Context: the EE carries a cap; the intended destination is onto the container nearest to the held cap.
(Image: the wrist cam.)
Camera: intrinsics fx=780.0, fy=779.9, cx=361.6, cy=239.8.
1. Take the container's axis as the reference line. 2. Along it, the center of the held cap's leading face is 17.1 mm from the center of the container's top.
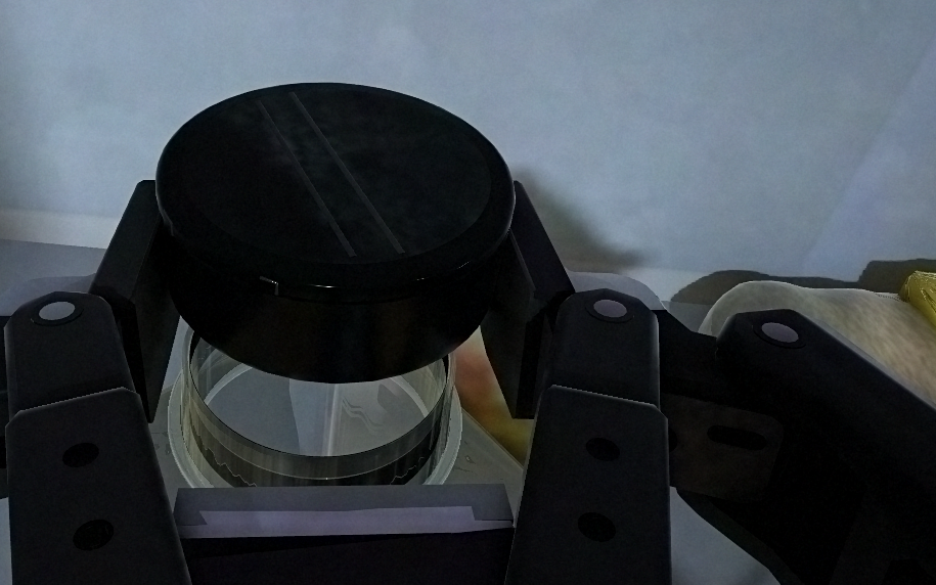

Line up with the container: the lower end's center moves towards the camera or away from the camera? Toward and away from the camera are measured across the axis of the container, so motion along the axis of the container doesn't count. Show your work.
Lower end at (332, 260), container at (321, 347)
Gap along the axis ≈ 17.1 mm
Pushed straight on, it lands at (326, 331)
Its miss has a component of 16.9 px away from the camera
Scale that way ≈ 4.06 px/mm
Offset = 16.9 / 4.06 = 4.2 mm
So: Towards
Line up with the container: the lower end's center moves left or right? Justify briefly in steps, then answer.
Lower end at (332, 260), container at (321, 347)
Gap along the axis ≈ 17.1 mm
Pushed straight on, it lands at (326, 331)
Its miss has a component of 4.7 px right
Scale that way ≈ 5.55 px/mm
Offset = 4.7 / 5.55 = 0.8 mm
So: Left
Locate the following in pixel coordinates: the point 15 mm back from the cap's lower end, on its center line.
(336, 187)
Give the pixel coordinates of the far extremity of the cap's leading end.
(338, 169)
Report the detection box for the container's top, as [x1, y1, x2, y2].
[181, 258, 457, 464]
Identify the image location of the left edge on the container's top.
(182, 338)
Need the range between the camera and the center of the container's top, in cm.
14.0 cm
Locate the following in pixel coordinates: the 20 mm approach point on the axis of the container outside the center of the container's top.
(326, 262)
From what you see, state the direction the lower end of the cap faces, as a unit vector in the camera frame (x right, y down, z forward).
[-0.07, 0.77, 0.63]
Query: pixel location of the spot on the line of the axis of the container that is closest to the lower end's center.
(325, 276)
